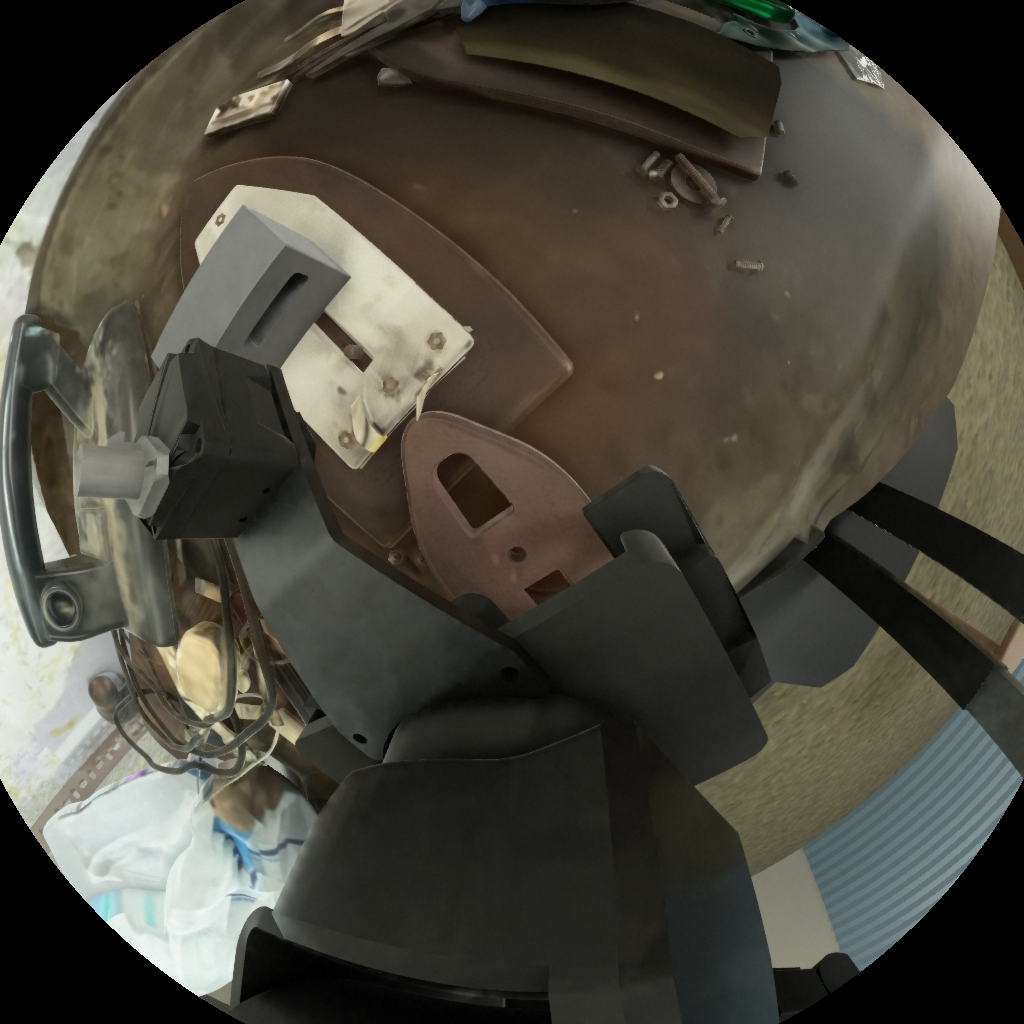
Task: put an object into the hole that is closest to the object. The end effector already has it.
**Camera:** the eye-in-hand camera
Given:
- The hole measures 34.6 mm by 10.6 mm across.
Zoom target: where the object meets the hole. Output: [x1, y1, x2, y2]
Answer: [160, 210, 650, 700]
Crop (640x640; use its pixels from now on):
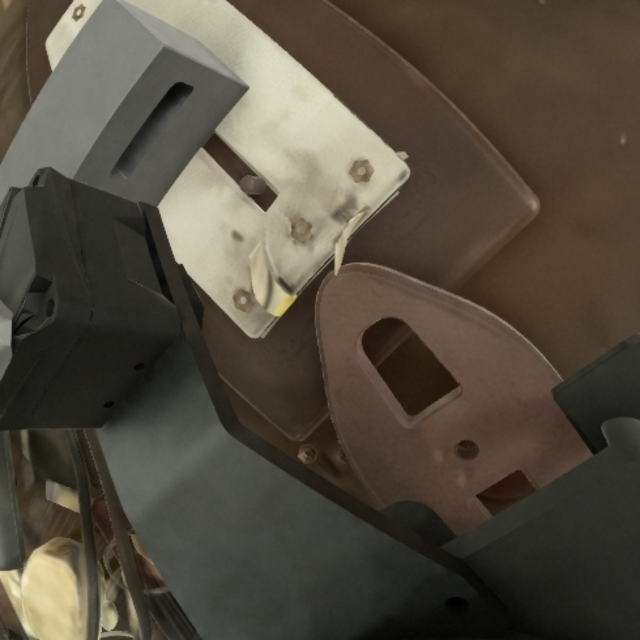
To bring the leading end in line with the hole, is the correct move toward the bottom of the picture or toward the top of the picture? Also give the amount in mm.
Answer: down, 9.5 mm
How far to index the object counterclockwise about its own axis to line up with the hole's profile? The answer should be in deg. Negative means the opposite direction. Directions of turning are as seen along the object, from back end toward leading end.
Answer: 1
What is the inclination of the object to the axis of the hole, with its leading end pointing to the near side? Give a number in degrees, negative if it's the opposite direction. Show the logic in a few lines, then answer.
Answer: If it were straight, the object would be seen about 82° from end-on
It's seen about 86° from end-on
Its back end leans 86 - 82 = 4° to the far side, so its leading end points to the near side
Final answer: 4
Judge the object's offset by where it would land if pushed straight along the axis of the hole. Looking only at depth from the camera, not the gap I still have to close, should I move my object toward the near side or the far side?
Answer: Toward the near side.
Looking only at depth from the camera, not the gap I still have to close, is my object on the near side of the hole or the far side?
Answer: It's on the far side.
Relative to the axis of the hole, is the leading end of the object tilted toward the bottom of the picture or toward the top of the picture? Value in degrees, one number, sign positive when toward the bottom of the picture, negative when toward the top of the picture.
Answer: -7
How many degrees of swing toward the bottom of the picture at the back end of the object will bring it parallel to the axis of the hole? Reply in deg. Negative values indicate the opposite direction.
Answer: -7
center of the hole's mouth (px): (149, 131)
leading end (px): (332, 270)
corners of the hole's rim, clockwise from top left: (176, 80), (195, 87), (127, 179), (106, 178)
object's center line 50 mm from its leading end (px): (432, 401)
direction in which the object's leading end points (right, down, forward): [-0.58, -0.77, -0.26]
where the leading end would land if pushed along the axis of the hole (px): (193, 130)
